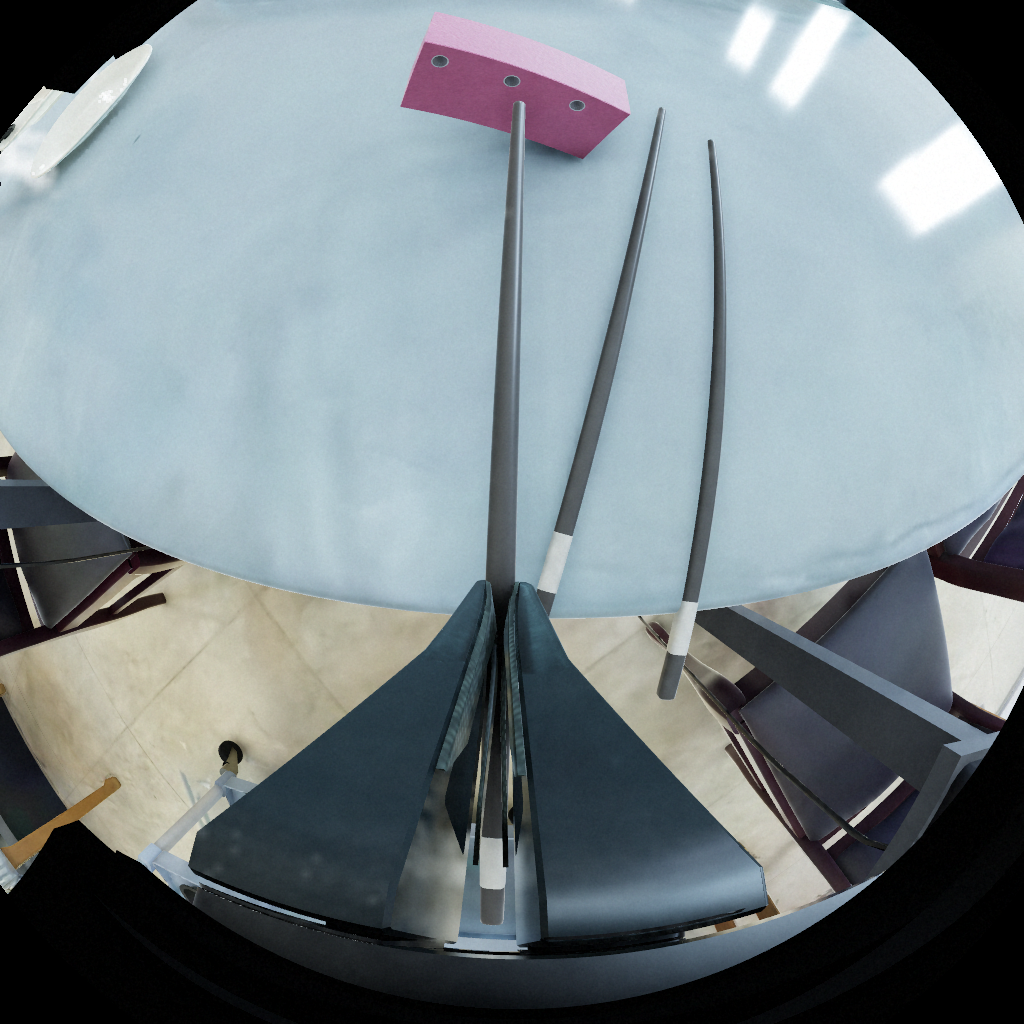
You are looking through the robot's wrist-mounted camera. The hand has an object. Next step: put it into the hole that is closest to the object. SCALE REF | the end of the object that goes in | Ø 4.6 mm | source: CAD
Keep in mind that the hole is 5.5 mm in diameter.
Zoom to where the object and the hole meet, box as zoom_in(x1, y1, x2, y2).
zoom_in(460, 60, 580, 180)
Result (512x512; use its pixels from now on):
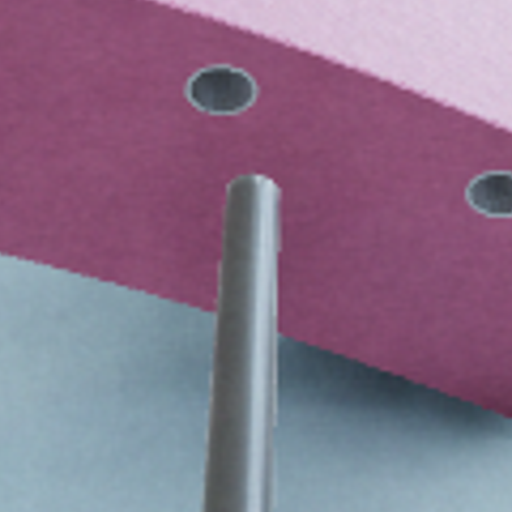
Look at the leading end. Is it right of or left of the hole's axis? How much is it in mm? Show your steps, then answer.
Leading end at (252, 187), hole at (221, 90)
Gap along the axis ≈ 19.4 mm
Pushed straight in, it lands at (257, 70)
Its miss has a component of 34.9 px right
Scale that way ≈ 11.32 px/mm
Offset = 34.9 / 11.32 = 3.1 mm
Answer: right, 3.1 mm
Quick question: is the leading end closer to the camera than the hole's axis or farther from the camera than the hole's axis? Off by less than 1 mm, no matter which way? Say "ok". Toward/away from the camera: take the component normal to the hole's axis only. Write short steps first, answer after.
Leading end at (252, 187), hole at (221, 90)
Gap along the axis ≈ 19.4 mm
Pushed straight in, it lands at (257, 70)
Its miss has a component of 21.2 px closer to the camera
Scale that way ≈ 7.79 px/mm
Offset = 21.2 / 7.79 = 2.7 mm
Answer: closer
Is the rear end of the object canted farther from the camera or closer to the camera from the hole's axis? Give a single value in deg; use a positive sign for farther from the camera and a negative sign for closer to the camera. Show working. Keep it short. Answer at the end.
Leading end at (252, 187)
30 mm back along its center line: (242, 391)
If it were straight, that would be at (242, 410)
The difference has a component of 18.6 px closer to the camera
At about 8.44 px/mm, that's 18.6 / 8.44 = 2.2 mm
Its rear end leans asin(2.2 / 30) = 4° that way, so its leading end points farther from the camera
Answer: -4
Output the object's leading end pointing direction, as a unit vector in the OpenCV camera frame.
[0.03, -1.00, 0.03]
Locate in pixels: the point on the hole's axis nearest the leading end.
(214, 207)
